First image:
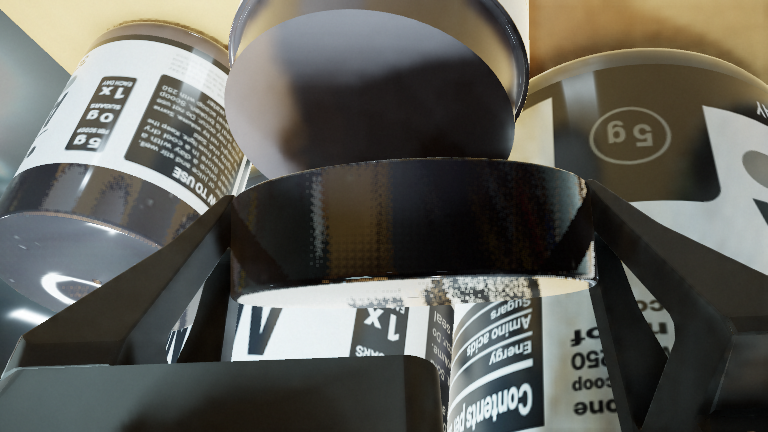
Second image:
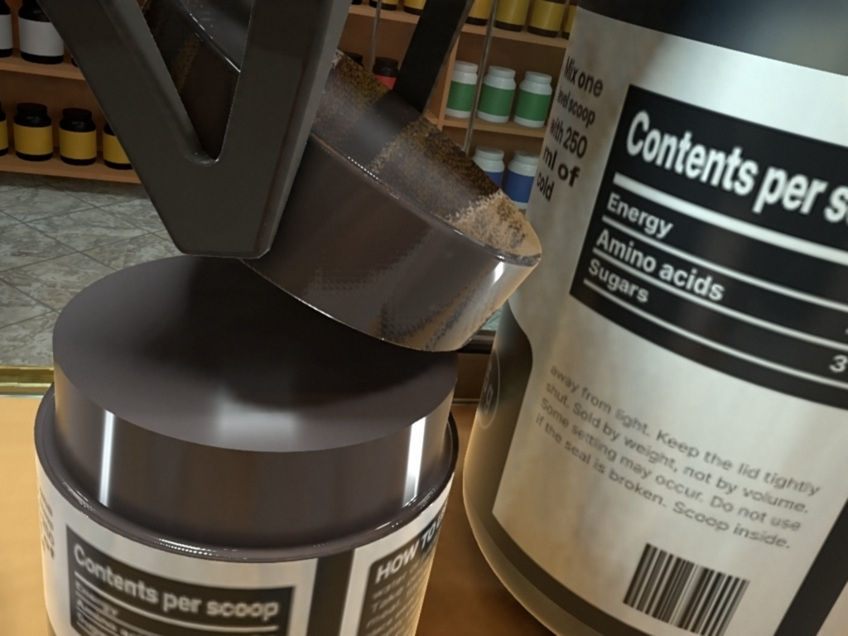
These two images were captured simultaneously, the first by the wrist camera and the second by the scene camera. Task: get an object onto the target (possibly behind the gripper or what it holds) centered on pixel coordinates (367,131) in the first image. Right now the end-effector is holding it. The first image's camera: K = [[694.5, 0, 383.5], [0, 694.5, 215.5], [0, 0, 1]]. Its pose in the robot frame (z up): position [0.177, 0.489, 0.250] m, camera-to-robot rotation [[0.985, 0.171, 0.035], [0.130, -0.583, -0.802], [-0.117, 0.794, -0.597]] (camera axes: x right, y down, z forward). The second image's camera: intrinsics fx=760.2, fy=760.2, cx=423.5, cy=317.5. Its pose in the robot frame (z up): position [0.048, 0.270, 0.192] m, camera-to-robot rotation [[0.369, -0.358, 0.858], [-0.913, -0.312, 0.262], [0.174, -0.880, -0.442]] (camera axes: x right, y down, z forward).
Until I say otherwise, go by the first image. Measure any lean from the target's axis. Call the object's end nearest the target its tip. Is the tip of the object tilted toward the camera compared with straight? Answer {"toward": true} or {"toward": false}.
{"toward": true}

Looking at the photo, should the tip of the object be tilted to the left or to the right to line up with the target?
To the right.

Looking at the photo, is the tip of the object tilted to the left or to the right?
To the left.

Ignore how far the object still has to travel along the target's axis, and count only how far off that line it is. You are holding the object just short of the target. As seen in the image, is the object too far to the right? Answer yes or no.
Yes

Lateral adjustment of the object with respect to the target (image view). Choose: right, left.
Left

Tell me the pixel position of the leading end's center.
x=408, y=204

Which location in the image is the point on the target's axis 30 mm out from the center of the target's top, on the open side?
x=352, y=213

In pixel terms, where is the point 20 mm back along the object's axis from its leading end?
x=412, y=279

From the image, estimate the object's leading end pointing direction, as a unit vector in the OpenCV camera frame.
[-0.04, -0.98, 0.19]

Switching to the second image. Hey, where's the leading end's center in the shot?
x=307, y=202

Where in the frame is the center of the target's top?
x=268, y=330

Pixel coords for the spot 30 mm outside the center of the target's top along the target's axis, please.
x=280, y=198

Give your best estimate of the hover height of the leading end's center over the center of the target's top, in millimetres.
25 mm

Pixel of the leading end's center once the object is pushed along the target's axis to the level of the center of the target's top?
x=295, y=305

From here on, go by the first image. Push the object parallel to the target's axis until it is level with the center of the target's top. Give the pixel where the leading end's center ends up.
x=417, y=135

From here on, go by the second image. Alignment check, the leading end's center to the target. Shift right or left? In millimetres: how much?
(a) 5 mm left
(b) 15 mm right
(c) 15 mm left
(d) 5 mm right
a

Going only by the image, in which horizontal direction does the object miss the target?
Rightward
